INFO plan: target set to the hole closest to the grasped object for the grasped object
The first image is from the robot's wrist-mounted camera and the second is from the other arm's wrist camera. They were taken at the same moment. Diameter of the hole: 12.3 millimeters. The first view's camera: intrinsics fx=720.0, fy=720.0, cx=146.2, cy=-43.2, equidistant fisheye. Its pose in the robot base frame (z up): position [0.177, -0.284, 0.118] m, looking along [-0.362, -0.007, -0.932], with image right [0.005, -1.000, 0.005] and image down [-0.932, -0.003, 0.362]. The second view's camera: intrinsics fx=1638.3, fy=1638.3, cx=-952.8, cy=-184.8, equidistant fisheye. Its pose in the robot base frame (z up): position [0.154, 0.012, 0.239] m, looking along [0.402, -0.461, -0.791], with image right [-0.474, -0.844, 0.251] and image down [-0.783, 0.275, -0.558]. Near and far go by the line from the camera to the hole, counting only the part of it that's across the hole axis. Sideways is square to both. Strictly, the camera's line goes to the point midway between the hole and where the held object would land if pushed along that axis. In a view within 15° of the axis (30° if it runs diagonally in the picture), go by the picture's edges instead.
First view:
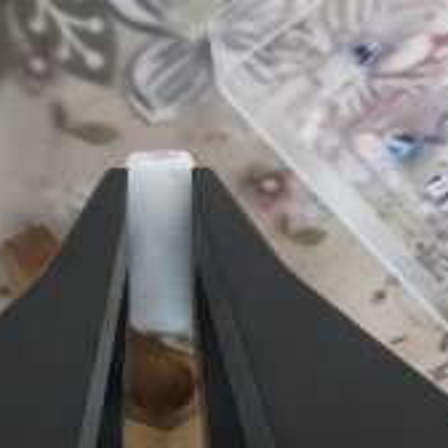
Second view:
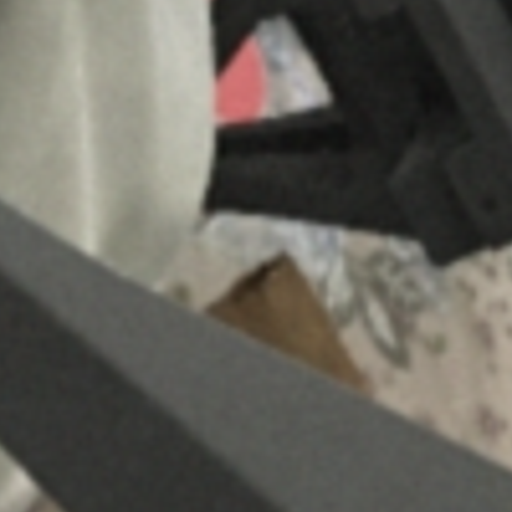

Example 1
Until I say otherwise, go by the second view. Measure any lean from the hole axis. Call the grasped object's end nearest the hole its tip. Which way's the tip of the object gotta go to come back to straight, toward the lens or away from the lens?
Away

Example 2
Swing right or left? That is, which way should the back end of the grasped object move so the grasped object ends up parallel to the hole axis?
Right

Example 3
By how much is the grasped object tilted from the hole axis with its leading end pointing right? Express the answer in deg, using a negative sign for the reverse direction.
22.4
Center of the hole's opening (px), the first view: (160,384)
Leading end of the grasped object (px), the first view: (160,325)
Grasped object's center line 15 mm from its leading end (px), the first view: (160,237)
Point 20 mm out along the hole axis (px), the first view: (163,313)
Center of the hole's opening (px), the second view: (253,279)
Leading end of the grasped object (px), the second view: (212,215)
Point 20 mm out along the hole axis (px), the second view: (206,202)
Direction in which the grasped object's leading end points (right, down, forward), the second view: [0.55, 0.45, -0.71]
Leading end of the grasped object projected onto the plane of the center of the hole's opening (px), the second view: (252,280)
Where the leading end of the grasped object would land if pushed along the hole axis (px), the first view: (159,383)
